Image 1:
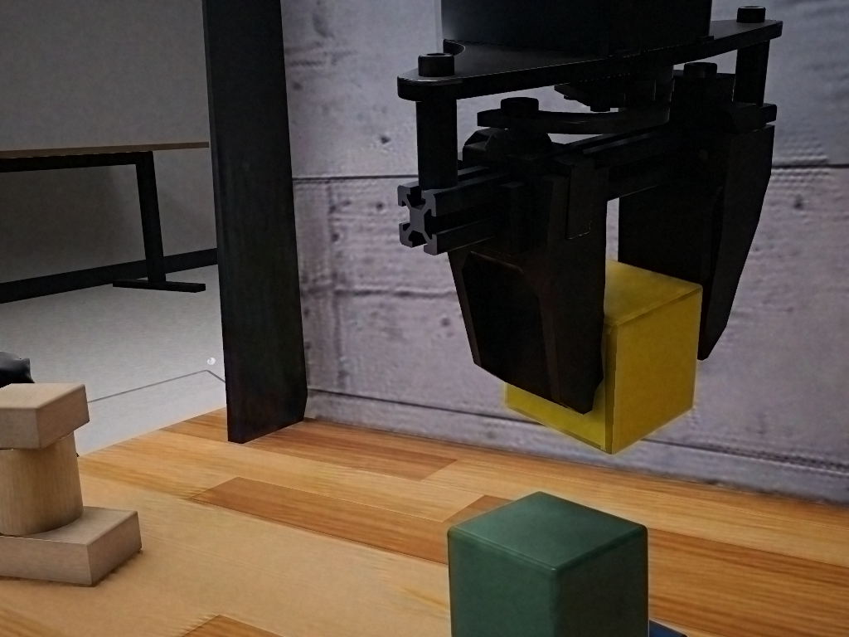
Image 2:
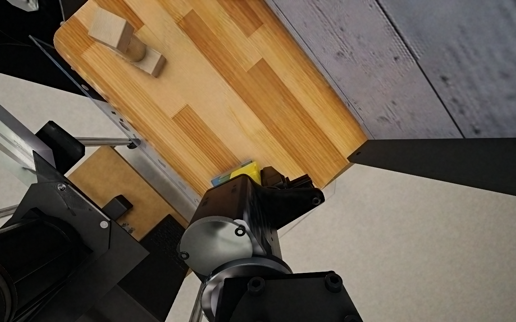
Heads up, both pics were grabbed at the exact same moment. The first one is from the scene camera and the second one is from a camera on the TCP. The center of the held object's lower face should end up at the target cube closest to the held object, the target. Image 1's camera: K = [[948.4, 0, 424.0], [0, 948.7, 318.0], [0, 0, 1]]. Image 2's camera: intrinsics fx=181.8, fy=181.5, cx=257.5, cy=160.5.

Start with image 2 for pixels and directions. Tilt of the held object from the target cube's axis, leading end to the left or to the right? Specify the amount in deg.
right, 2°
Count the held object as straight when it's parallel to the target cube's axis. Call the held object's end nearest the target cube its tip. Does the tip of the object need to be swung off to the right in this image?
No.
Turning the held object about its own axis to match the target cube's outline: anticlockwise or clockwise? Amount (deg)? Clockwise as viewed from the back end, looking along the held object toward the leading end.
clockwise, 1°
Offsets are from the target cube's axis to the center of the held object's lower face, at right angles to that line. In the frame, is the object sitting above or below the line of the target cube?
Above
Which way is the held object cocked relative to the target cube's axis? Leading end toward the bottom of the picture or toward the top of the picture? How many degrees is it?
up, 12°
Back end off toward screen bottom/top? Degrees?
Toward screen bottom, 12°
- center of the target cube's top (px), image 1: (546, 525)
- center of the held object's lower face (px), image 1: (597, 409)
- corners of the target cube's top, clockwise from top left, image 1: (443, 526), (539, 487), (651, 524), (554, 571)
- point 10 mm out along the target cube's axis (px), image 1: (544, 478)
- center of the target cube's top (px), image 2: (235, 186)
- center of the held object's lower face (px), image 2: (250, 178)
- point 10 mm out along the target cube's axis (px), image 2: (234, 188)
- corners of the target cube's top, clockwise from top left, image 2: (217, 180), (240, 168), (252, 191), (230, 203)
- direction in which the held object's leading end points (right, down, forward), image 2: [-0.02, -0.31, 0.95]
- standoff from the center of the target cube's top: 19.2 mm
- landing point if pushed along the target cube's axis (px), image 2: (249, 175)
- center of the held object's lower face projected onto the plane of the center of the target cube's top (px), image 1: (599, 492)
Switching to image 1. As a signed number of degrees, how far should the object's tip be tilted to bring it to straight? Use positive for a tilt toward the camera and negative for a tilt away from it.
+12°
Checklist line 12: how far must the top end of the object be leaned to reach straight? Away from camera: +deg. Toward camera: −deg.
12°
